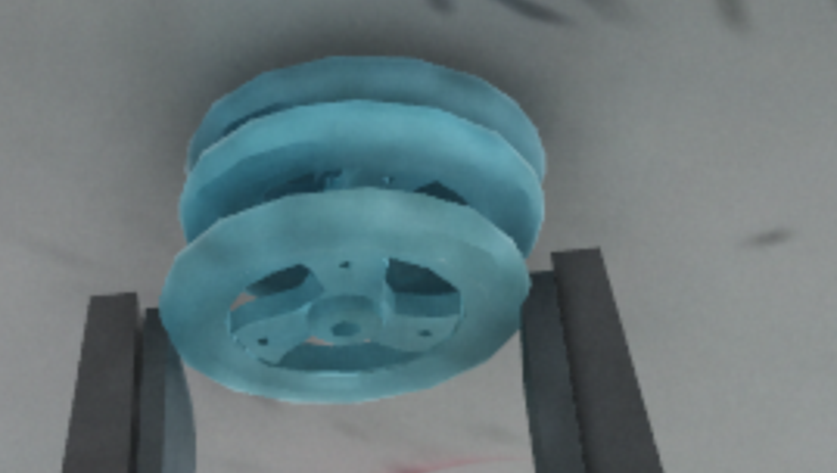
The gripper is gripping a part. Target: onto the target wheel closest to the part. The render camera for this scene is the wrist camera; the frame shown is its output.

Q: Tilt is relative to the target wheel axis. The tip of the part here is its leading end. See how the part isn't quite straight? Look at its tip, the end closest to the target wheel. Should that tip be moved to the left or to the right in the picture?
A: Right
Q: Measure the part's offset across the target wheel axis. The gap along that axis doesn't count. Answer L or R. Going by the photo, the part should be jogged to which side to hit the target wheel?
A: R
